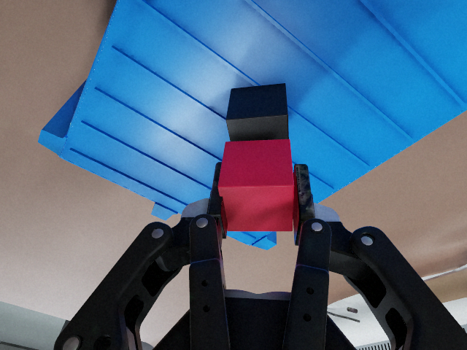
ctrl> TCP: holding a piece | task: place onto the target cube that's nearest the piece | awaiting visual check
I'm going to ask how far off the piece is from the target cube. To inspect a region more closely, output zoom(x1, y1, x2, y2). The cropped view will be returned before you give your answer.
zoom(170, 90, 340, 260)
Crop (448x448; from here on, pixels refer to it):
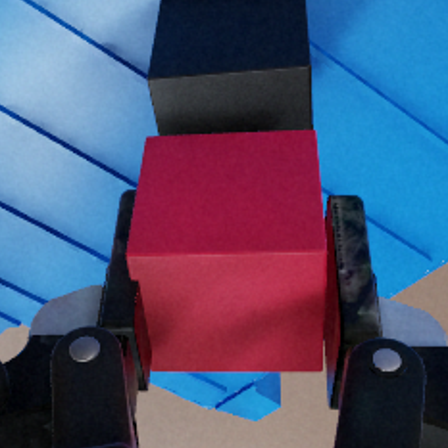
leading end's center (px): (234, 195)
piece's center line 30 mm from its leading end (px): (230, 297)
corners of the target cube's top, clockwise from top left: (145, 78), (311, 64), (315, 188), (170, 196)
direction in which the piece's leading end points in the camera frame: [0.08, -0.69, 0.72]
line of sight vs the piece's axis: 41 degrees
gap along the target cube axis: 14 mm
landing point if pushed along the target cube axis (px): (235, 155)

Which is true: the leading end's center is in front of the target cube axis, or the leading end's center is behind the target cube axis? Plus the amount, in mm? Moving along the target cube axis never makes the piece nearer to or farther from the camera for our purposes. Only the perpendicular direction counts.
behind, 6 mm

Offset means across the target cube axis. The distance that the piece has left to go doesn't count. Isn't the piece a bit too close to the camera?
No

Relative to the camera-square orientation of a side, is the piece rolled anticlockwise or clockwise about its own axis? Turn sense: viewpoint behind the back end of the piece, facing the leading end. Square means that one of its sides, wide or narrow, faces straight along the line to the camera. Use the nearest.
anticlockwise

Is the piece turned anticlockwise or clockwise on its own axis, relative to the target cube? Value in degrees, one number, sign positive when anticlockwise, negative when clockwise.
-2

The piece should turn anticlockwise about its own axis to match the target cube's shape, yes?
yes

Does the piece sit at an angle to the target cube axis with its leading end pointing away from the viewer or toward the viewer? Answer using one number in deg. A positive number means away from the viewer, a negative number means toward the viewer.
+2

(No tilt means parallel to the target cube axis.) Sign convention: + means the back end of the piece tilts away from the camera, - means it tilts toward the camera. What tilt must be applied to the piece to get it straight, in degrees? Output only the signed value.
+2
